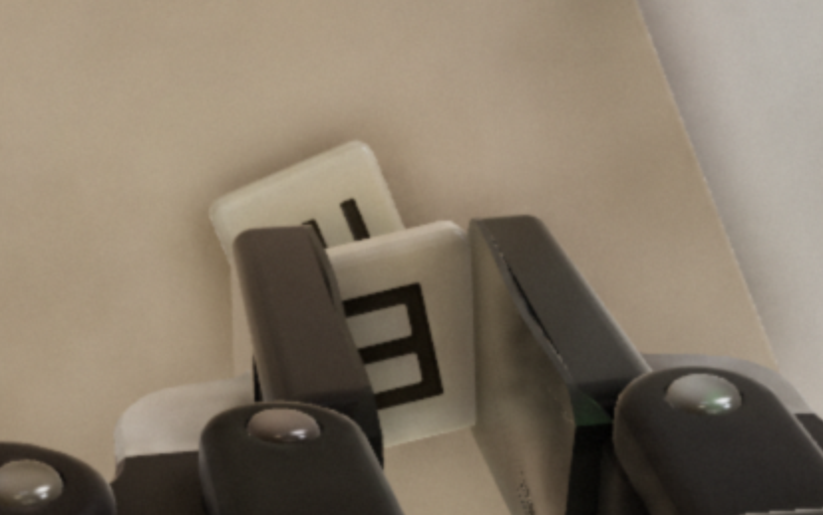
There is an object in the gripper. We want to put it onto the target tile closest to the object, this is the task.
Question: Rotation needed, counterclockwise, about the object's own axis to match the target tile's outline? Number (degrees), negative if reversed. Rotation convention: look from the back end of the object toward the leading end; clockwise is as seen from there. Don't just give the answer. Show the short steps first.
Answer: Across its leading end, its midline runs from (284, 358) to (477, 311)
Matched to the target tile, that would run from (289, 374) to (472, 295)
So it's rolled about 10° clockwise
Answer: 10
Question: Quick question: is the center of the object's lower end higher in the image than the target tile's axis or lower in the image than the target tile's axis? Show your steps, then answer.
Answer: Leading end at (381, 335), target tile at (321, 253)
Gap along the axis ≈ 25.3 mm
Pushed straight on, it lands at (342, 282)
Its miss has a component of 28.4 px down in the image
Scale that way ≈ 8.93 px/mm
Offset = 28.4 / 8.93 = 3.2 mm
Answer: Lower
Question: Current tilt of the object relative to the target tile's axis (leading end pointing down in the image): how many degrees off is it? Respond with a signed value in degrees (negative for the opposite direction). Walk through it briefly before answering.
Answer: Leading end at (381, 335)
10 mm back along its center line: (400, 360)
If it were straight, that would be at (399, 360)
The difference has a component of 0.5 px up in the image
At about 10.7 px/mm, that's 0.5 / 10.7 = 0.0 mm
Its back end leans asin(0.0 / 10) = 0° that way
Answer: 0
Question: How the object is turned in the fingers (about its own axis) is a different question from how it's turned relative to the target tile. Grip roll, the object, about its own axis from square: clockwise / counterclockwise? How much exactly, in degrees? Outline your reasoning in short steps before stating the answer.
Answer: Across its leading end, its midline runs from (284, 358) to (477, 311)
Square in the fingers, that would run from (282, 341) to (479, 328)
So it's rolled about 10° counterclockwise
Answer: Counterclockwise, 10°
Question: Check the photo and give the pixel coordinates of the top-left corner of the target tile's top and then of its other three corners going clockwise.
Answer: (205, 208), (369, 138), (434, 298), (273, 367)
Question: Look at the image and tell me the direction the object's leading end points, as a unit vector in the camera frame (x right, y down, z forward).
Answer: [-0.06, -0.13, 0.99]
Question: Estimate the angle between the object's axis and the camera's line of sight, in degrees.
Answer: 16°
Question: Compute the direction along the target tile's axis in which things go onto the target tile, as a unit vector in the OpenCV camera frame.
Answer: [-0.06, -0.14, 0.99]
